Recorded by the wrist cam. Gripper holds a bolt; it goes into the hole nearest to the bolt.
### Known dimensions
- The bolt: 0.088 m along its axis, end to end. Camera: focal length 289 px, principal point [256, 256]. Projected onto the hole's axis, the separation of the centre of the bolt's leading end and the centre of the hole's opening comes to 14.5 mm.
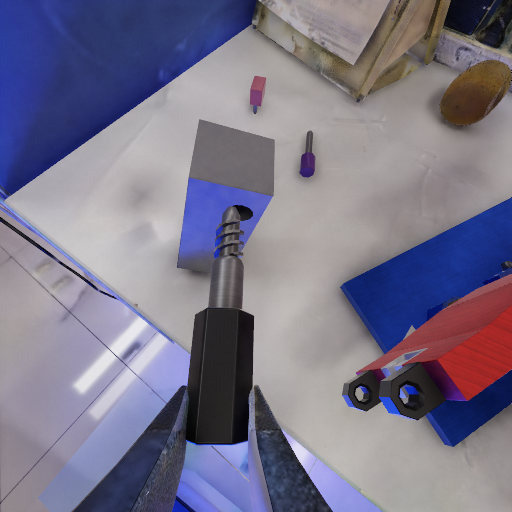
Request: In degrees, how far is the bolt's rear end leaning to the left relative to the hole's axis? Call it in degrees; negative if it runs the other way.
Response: -1.4
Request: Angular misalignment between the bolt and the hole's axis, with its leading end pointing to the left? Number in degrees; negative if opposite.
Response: 1.4
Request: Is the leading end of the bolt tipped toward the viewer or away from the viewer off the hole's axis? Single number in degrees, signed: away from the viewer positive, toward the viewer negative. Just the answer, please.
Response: -1.1
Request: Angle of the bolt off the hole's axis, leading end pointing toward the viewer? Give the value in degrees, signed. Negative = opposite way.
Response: 1.1
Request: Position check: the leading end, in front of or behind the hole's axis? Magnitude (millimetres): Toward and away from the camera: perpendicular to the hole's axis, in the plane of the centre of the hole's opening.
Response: In front, 25 mm
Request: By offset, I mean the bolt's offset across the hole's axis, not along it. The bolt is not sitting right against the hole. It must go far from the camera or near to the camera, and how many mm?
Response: Far from the camera, by 25 mm.
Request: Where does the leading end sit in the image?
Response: [231, 208]
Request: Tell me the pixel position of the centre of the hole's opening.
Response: [239, 213]
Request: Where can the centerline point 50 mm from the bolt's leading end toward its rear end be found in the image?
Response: [224, 321]
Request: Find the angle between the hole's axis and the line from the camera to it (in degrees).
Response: 56.0°
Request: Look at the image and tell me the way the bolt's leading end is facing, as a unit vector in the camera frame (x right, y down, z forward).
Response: [0.02, -0.91, 0.42]
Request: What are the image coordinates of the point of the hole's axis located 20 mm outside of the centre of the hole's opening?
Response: [236, 245]
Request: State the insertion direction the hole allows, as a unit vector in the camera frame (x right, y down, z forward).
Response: [0.04, -0.90, 0.44]
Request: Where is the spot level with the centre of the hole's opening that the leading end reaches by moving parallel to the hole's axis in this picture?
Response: [234, 182]
